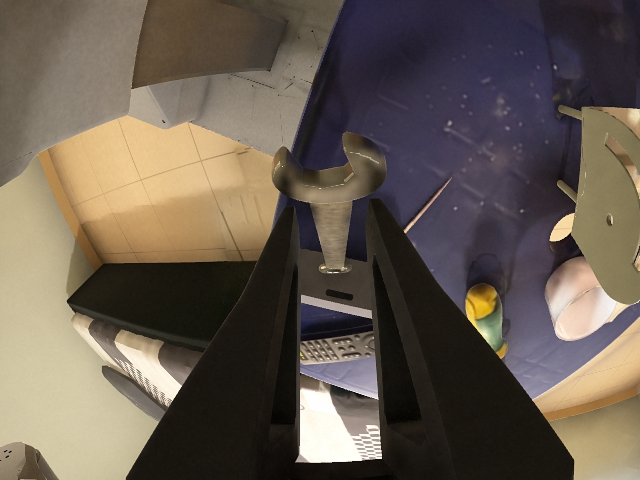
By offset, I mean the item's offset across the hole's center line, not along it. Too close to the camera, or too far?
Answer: Too far.

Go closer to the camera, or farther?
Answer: Closer.

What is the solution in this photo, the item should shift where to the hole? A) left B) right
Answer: B

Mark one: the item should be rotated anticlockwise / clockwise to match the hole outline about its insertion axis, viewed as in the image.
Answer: clockwise

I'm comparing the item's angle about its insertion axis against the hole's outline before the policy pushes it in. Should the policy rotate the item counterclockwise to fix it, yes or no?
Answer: No.

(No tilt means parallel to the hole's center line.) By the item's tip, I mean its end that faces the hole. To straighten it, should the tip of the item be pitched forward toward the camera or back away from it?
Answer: The tip should be pitched forward toward the camera.

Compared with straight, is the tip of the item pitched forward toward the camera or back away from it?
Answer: The tip is pitched back away from the camera.
